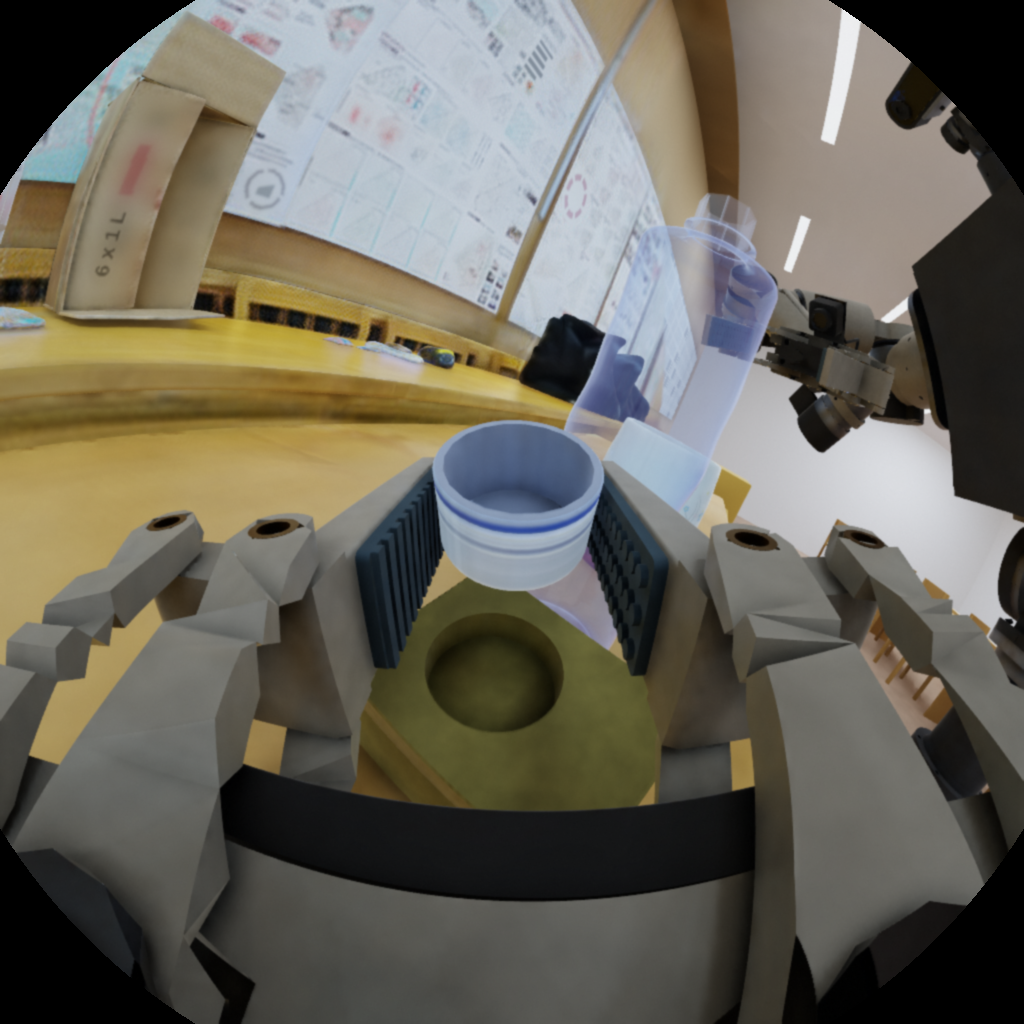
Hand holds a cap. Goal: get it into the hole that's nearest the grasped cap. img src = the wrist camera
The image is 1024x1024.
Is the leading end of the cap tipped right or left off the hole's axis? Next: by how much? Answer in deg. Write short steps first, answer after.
Leading end at (514, 536)
20 mm back along its center line: (518, 465)
If it were straight, that would be at (525, 462)
The difference has a component of 6.0 px left
At about 5.03 px/mm, that's 6.0 / 5.03 = 1.2 mm
Its back end leans asin(1.2 / 20) = 3° that way, so its leading end points right
=> right, 3 deg
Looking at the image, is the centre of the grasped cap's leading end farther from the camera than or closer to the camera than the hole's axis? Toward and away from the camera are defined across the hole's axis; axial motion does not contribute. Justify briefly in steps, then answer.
Leading end at (514, 536), hole at (494, 667)
Gap along the axis ≈ 34.2 mm
Pushed straight in, it lands at (500, 623)
Its miss has a component of 44.8 px farther from the camera
Scale that way ≈ 2.99 px/mm
Offset = 44.8 / 2.99 = 15.0 mm
=> farther
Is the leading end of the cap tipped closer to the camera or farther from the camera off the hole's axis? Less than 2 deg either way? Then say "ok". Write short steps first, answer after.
Leading end at (514, 536)
20 mm back along its center line: (518, 465)
If it were straight, that would be at (525, 462)
The difference has a component of 3.7 px closer to the camera
At about 2.65 px/mm, that's 3.7 / 2.65 = 1.4 mm
Its back end leans asin(1.4 / 20) = 4° that way, so its leading end points farther from the camera
=> farther
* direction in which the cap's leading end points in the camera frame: [-0.04, 0.74, 0.68]
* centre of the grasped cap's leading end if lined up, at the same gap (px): (508, 585)
